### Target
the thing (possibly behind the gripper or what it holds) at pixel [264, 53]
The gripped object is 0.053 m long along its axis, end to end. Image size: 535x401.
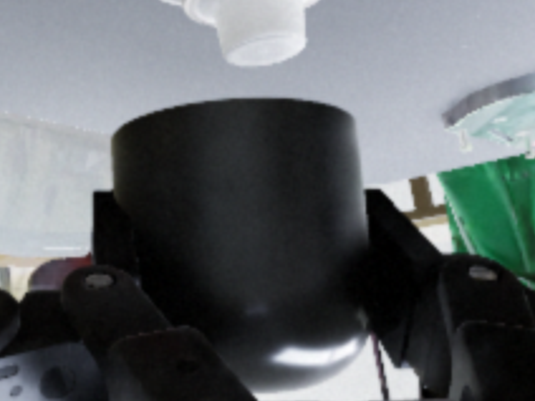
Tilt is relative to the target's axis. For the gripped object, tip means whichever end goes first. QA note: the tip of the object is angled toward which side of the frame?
Right

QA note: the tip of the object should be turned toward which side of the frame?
Left

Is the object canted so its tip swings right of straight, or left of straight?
Right

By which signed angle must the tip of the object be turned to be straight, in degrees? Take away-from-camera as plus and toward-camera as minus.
-2°

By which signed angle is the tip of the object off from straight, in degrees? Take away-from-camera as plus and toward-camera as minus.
+2°

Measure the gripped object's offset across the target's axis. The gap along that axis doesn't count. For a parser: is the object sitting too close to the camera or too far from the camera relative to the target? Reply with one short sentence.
It is too far from the camera.

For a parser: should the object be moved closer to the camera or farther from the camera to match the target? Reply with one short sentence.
It should be moved closer to the camera.

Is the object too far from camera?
Yes

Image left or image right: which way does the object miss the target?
Image left

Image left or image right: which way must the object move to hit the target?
Image right
